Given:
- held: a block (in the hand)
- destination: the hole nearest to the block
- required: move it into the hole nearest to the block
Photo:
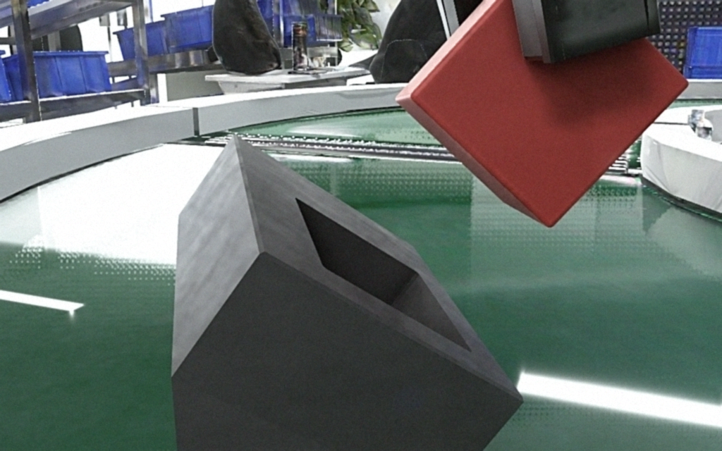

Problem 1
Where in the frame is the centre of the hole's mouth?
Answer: (378, 270)

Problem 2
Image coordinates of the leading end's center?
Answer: (463, 158)

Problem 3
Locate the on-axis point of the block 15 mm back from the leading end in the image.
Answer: (515, 102)

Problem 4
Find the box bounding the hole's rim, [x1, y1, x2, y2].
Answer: [294, 196, 474, 354]

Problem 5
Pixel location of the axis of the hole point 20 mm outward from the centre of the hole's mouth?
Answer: (436, 193)

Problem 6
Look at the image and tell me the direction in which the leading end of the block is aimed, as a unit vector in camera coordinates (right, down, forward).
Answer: [-0.67, 0.73, 0.10]

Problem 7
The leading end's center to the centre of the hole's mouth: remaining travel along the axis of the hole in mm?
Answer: 29 mm

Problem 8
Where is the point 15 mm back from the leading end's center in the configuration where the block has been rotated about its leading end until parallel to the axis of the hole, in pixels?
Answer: (510, 96)

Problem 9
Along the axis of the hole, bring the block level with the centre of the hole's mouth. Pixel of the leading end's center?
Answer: (379, 270)

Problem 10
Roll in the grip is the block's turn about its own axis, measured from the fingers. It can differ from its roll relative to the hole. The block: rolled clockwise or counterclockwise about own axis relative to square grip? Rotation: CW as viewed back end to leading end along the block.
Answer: Clockwise

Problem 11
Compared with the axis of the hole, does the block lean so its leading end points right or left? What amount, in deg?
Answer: 5.9° left

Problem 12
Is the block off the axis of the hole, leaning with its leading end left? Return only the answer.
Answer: Yes

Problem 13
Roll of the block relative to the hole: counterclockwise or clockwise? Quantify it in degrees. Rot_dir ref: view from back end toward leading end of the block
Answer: 16.8° clockwise
